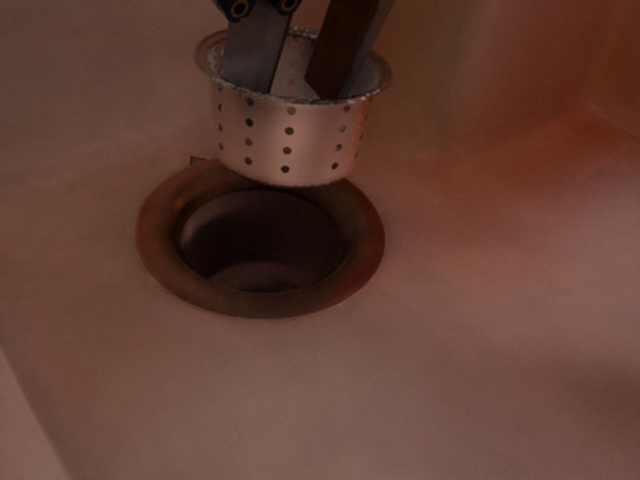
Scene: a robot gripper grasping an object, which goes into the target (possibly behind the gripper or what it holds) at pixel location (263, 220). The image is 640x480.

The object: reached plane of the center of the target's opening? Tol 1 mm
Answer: No
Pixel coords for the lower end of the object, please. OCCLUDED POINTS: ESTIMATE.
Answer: [285, 152]
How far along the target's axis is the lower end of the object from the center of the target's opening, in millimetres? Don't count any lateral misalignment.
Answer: 31.1 mm
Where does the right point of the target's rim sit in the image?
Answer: [361, 227]
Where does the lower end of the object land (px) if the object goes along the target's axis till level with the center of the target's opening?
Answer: [280, 207]
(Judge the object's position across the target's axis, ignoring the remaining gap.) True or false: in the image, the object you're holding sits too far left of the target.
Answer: False
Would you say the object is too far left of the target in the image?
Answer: No
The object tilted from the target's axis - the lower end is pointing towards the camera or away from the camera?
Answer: Towards
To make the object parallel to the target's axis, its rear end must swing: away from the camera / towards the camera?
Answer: Towards
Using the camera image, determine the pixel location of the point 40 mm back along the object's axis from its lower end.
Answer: [294, 64]
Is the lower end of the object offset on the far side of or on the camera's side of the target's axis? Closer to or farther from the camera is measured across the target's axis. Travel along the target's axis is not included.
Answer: Far side
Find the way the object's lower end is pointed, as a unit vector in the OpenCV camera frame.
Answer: [-0.12, 0.79, 0.60]
